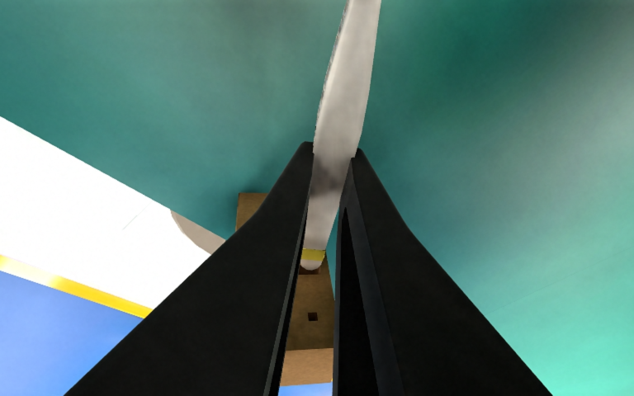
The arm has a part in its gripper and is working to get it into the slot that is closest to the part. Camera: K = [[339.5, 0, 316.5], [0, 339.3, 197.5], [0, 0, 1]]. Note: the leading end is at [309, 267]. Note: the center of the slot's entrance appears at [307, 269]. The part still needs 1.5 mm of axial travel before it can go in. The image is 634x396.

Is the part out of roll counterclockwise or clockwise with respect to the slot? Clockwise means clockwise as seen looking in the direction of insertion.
clockwise
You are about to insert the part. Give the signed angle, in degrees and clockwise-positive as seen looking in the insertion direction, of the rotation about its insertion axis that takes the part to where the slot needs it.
-8.7°
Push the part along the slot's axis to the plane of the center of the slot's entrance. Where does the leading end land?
[309, 269]
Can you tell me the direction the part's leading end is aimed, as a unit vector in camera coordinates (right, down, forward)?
[-0.09, 0.56, 0.82]
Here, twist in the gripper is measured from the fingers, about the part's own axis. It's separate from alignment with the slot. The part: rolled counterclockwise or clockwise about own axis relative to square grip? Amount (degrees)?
0.7° counterclockwise
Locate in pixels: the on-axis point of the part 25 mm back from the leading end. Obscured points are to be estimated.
[314, 238]
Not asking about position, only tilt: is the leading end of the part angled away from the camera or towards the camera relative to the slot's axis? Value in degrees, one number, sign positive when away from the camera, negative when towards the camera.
15.3
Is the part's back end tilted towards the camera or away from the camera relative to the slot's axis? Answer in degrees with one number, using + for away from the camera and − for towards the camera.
-15.3
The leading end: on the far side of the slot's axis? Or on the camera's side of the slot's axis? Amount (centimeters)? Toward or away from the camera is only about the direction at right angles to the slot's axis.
0.01 cm to the far side
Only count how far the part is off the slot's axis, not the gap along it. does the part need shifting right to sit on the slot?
no
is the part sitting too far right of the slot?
yes
